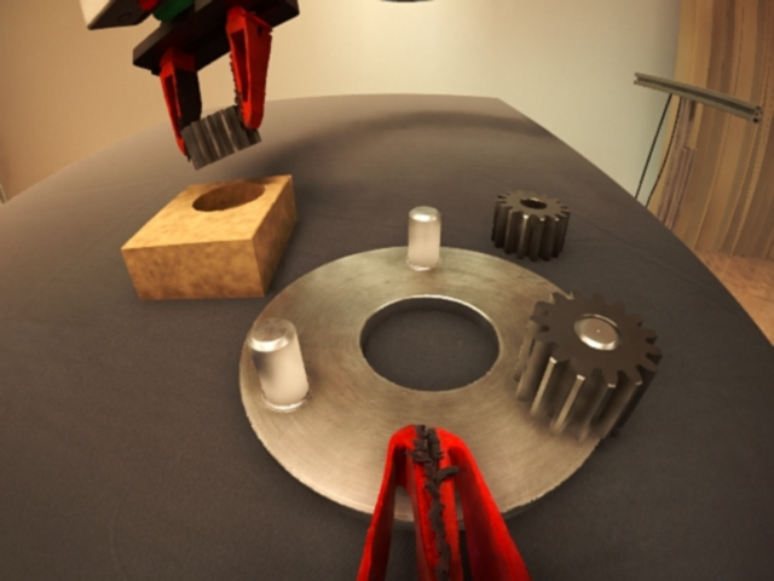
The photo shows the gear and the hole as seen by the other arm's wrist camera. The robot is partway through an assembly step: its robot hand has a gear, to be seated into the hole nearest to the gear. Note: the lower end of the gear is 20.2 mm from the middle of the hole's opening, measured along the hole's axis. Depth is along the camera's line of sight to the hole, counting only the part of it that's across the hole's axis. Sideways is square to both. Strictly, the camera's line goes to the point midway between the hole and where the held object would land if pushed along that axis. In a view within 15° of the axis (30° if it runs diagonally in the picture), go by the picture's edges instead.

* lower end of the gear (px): x=228, y=155
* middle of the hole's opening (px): x=228, y=196
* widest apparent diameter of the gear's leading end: 72 px
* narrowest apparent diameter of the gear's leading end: 1 px
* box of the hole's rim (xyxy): [192, 183, 265, 211]
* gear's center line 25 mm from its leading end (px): x=213, y=117
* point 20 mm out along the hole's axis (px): x=222, y=162
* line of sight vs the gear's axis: 89.8 degrees
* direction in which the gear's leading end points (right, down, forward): [0.29, 0.84, 0.46]
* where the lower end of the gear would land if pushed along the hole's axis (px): x=234, y=187
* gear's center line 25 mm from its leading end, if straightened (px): x=222, y=114

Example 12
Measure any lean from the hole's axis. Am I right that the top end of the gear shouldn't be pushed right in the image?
No

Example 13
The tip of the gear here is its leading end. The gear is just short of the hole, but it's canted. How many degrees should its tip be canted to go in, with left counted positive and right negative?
+11.9°

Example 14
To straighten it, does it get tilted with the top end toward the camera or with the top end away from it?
Top toward

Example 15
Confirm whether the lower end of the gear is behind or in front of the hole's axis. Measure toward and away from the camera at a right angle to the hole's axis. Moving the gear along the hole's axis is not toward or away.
behind
